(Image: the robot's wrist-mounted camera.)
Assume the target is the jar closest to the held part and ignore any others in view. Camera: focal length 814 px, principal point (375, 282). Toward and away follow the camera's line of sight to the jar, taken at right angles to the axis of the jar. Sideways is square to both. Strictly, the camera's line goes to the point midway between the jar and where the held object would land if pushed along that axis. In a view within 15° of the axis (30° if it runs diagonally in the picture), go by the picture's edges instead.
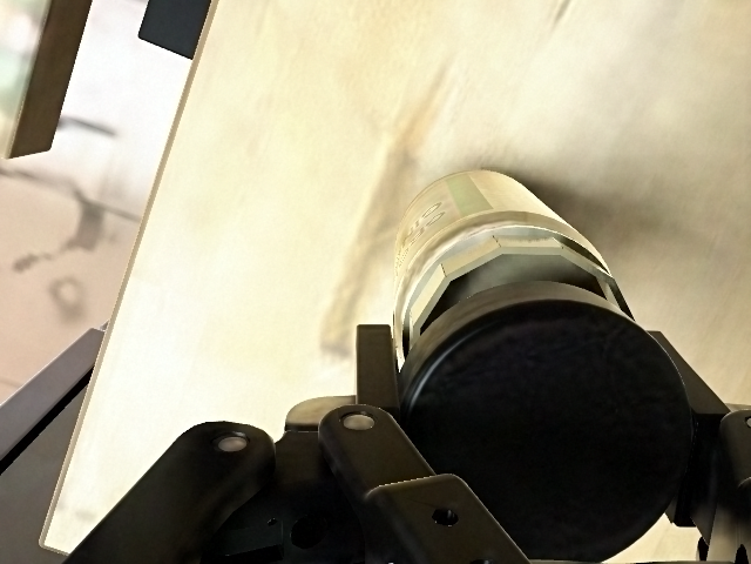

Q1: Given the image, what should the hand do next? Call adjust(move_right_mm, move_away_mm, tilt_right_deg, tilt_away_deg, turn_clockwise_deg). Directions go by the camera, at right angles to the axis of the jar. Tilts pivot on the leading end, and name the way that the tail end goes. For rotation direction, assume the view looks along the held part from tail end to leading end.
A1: adjust(3.8, -6.6, -2, 0, 0)
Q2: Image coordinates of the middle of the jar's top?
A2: (523, 357)
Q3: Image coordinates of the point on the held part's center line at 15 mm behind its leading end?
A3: (546, 446)
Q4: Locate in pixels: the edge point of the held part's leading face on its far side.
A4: (580, 521)
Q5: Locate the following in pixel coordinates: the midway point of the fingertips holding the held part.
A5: (502, 366)
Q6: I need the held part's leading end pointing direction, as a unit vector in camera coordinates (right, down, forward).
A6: [-0.03, -0.22, 0.97]
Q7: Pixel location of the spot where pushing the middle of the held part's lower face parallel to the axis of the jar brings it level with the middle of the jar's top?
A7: (519, 396)
